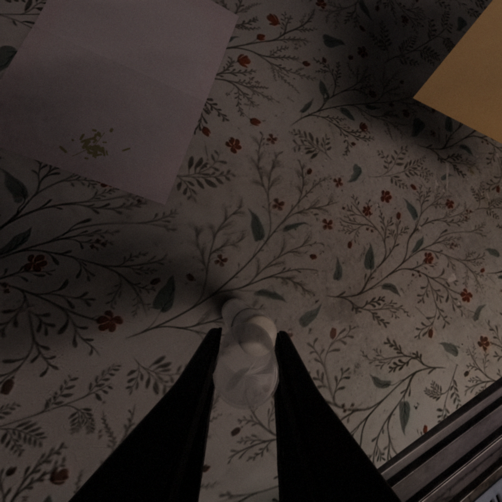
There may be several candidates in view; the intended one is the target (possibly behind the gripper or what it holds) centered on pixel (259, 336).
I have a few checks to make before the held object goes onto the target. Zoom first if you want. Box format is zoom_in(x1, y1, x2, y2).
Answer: zoom_in(180, 300, 290, 410)
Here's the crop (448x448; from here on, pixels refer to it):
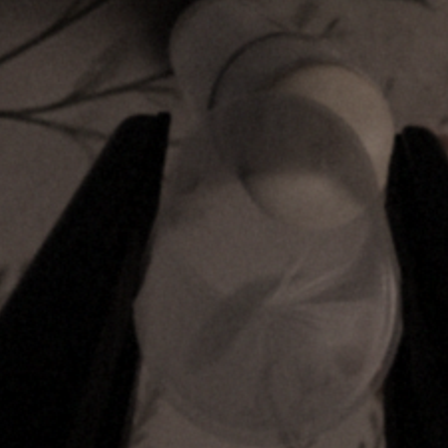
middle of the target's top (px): [323, 149]
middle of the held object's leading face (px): [271, 200]
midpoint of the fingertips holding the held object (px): [274, 168]
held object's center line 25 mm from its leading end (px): [269, 309]
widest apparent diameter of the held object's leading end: 222 px
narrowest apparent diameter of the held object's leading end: 214 px
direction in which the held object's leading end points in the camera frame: [-0.01, 0.05, 1.00]
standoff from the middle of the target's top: 12.5 mm
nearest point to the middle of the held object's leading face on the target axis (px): [350, 177]
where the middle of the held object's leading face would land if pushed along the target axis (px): [251, 170]
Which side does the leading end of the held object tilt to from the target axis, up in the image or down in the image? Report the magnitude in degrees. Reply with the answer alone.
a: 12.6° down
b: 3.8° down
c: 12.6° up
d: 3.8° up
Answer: d
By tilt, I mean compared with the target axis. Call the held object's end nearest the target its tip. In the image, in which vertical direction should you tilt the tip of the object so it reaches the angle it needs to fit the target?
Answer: Down
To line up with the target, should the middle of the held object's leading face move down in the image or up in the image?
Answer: up
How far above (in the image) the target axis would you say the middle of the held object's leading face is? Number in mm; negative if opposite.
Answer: -2.0
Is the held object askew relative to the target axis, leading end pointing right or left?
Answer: right
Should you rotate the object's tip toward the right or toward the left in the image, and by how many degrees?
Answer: Toward the left, 12.5°
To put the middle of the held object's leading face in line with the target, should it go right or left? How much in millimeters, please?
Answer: right, 10.1 mm
